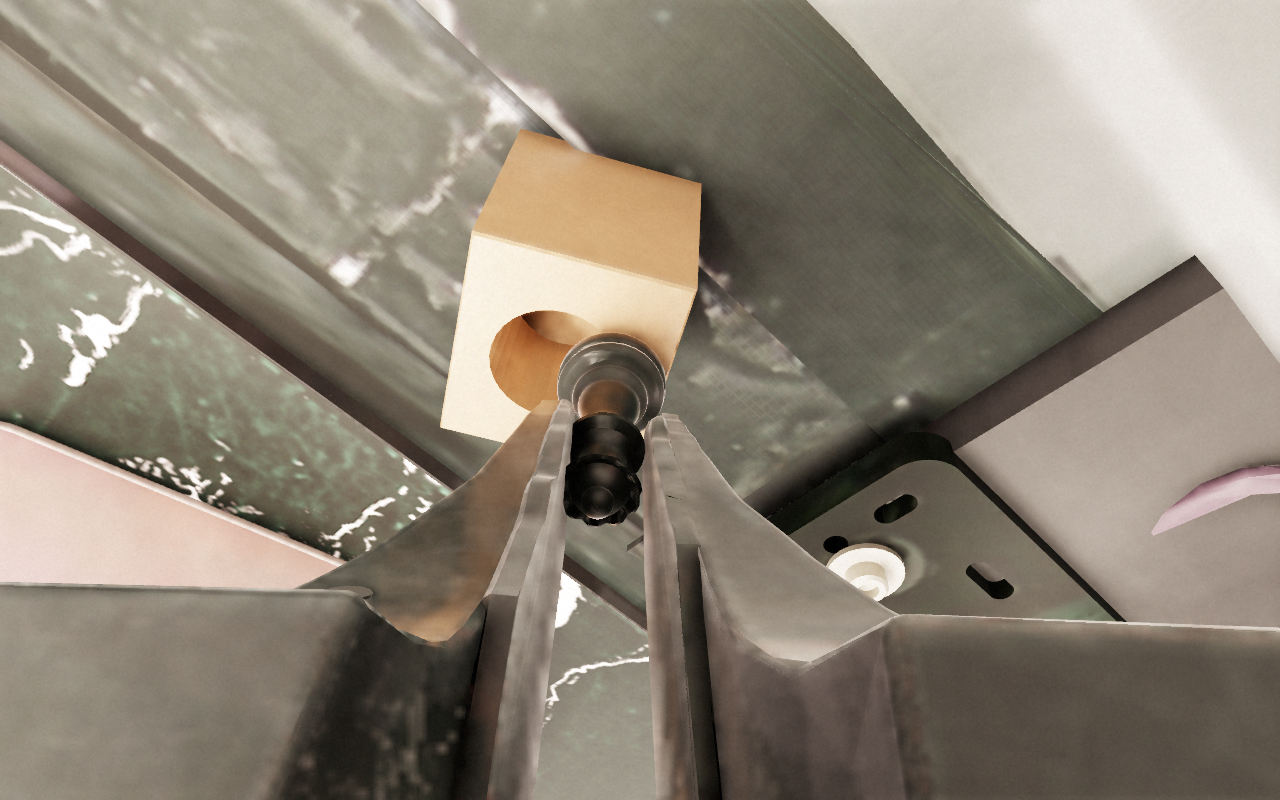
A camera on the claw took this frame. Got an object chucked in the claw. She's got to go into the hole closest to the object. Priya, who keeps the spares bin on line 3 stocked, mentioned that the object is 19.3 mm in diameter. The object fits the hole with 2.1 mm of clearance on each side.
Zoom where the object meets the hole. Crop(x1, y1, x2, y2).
crop(440, 220, 830, 610)
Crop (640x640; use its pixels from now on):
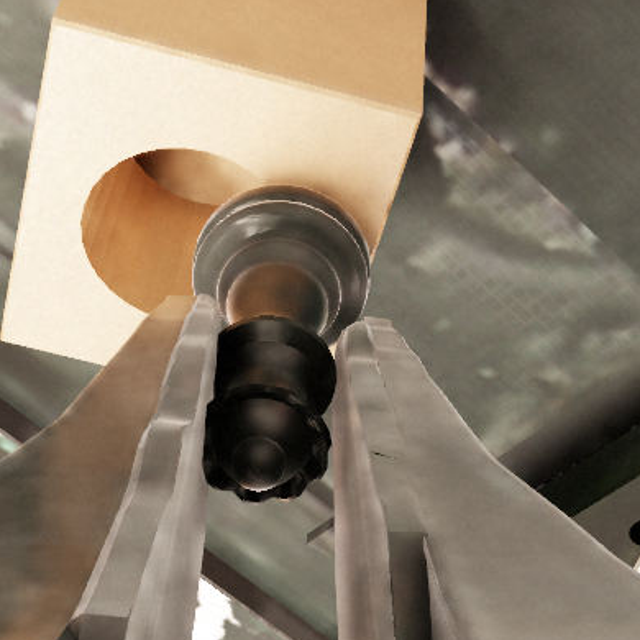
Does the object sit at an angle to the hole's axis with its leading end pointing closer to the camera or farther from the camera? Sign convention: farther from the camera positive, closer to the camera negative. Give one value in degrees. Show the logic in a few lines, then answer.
If it were straight, the object would be seen about 36° from end-on
It's seen about 26° from end-on
Its tail end leans 36 - 26 = 10° closer to the camera, so its leading end points farther from the camera
Answer: 10
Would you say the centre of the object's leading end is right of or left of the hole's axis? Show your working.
Leading end at (282, 263), hole at (186, 239)
Gap along the axis ≈ 2.7 mm
Pushed straight in, it lands at (284, 249)
Its miss has a component of 98.9 px right
Scale that way ≈ 9.05 px/mm
Offset = 98.9 / 9.05 = 10.9 mm
Answer: Right
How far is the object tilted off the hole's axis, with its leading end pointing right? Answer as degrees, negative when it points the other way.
0
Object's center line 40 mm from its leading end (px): (258, 467)
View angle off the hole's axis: 35°
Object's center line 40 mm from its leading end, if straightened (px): (240, 524)
